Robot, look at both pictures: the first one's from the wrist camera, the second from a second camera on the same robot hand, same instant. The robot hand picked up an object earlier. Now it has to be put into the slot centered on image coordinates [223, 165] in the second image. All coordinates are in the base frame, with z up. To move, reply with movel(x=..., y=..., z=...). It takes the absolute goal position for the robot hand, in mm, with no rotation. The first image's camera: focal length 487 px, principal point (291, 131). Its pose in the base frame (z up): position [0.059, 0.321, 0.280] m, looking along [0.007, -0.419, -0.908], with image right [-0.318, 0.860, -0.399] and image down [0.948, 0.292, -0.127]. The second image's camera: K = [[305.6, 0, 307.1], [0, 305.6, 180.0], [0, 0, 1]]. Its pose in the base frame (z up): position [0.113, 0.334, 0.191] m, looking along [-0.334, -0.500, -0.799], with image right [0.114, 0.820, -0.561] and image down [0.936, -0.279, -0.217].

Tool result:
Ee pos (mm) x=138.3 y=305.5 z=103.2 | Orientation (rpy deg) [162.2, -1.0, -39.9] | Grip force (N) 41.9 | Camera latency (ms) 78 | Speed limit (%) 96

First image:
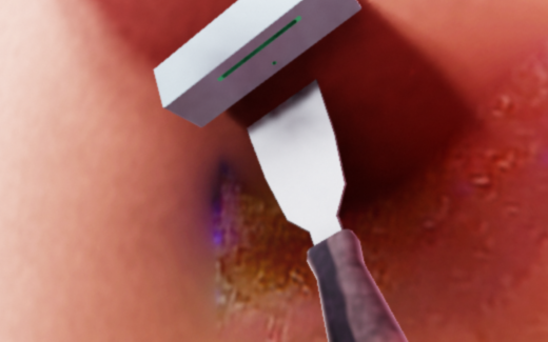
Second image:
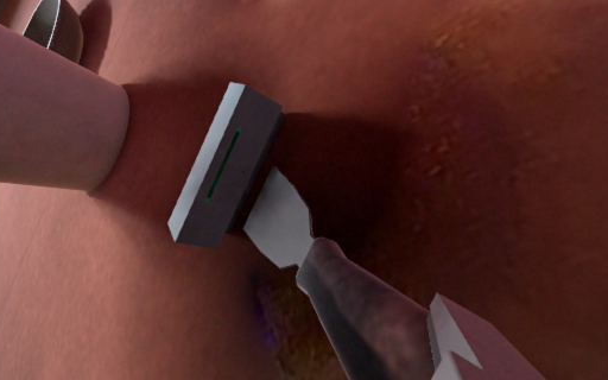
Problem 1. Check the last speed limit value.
96%
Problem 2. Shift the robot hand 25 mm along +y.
movel(x=138.3, y=330.5, z=103.2)
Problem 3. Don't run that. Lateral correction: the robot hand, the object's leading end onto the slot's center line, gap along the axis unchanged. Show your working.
Now at x=138.3 y=305.5 z=103.2
Move by x=-11.6 y=0.7 z=24.2
x: 138.3 - 11.6 = 126.7
y: 305.5 + 0.7 = 306.2
z: 103.2 + 24.2 = 127.4
=> movel(x=126.7, y=306.2, z=127.4)
